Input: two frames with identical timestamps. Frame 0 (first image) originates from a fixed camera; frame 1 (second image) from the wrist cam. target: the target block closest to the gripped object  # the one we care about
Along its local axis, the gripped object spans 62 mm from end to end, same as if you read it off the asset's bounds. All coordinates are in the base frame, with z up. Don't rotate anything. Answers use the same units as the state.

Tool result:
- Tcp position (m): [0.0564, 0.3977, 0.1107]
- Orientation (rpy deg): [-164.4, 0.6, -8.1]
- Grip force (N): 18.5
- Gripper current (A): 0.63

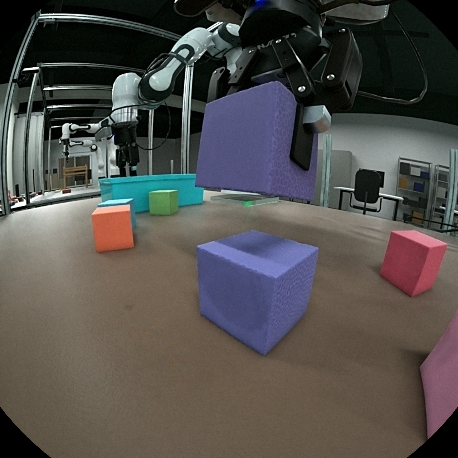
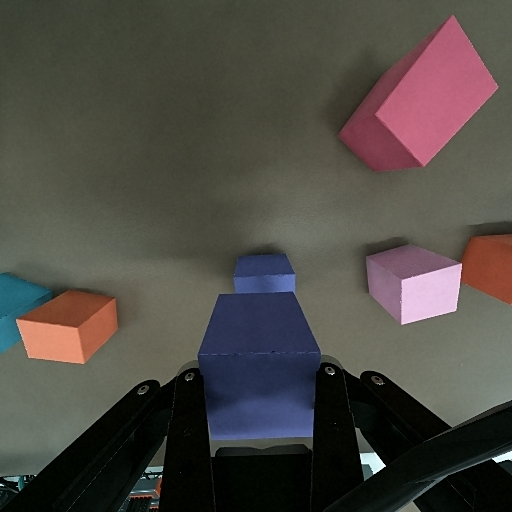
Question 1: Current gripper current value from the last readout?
0.63 A
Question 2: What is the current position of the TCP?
[0.0564, 0.3977, 0.1107]
